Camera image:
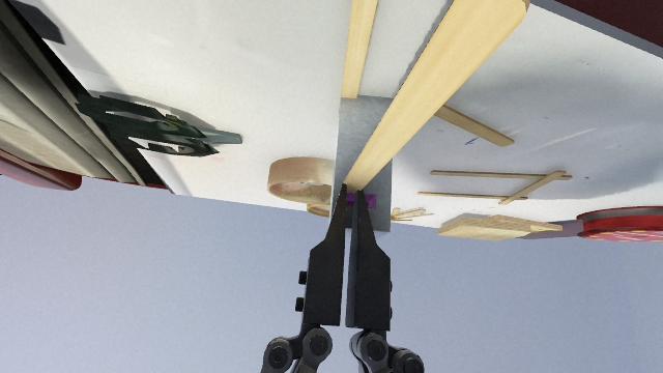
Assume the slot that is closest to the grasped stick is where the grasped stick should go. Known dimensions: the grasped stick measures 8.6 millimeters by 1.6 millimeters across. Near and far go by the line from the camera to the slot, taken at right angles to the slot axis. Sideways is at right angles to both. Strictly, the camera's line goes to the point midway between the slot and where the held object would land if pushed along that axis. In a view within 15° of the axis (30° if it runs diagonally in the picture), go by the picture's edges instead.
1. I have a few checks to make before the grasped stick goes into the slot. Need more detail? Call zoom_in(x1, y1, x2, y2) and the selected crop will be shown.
zoom_in(290, 150, 400, 260)
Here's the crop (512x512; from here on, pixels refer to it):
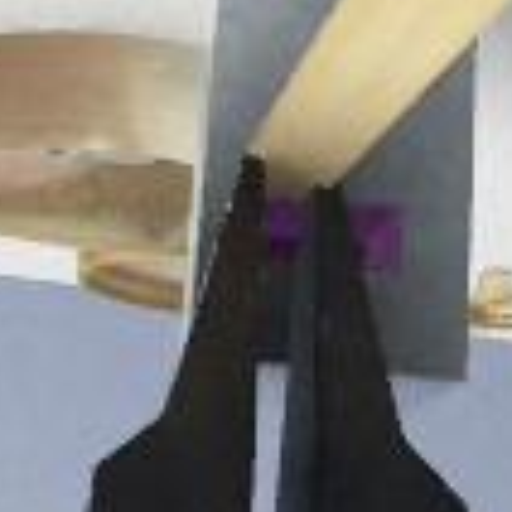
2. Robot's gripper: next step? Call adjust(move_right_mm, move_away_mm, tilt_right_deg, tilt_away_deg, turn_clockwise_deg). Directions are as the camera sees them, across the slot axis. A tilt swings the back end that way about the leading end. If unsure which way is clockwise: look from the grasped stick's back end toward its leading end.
adjust(7.0, -1.0, -4, 0, -22)
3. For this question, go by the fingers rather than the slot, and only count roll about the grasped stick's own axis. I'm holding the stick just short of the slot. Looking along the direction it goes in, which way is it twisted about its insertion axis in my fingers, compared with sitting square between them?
Clockwise
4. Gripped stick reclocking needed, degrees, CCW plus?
+21°
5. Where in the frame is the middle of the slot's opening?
(327, 232)
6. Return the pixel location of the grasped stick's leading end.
(276, 182)
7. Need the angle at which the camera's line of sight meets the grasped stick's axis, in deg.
16
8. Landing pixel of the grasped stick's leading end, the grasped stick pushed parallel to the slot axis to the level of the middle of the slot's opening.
(271, 195)
